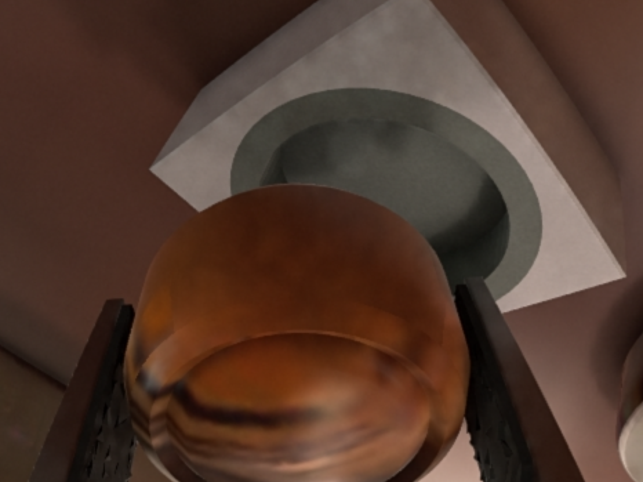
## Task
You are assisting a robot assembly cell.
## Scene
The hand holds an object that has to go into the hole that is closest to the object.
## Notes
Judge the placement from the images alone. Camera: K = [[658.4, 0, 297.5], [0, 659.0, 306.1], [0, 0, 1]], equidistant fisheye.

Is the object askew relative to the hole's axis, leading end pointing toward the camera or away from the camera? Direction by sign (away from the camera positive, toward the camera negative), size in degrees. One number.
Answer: 18
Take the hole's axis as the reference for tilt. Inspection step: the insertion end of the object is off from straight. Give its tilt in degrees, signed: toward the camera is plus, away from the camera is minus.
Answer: -18°
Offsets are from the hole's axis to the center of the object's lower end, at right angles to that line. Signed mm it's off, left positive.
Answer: 13.7 mm
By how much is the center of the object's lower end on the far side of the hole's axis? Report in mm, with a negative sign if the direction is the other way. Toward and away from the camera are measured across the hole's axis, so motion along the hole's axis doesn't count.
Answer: -5.9
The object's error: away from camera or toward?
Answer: Toward the camera.
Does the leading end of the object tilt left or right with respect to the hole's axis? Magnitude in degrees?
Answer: 14° left
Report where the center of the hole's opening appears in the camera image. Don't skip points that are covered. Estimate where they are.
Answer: [381, 221]
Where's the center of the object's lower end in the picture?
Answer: [295, 305]
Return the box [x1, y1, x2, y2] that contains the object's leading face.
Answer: [154, 180, 436, 401]
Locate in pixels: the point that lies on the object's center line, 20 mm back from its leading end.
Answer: [296, 368]
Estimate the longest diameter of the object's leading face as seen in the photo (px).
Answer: 282
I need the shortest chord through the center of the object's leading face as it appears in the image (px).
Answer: 219
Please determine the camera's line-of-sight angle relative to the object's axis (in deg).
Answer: 40
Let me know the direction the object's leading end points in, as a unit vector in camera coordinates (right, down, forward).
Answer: [-0.02, -0.64, 0.77]
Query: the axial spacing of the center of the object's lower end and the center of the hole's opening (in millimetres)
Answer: 38.1
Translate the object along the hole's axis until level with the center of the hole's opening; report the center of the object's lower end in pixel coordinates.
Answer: [336, 191]
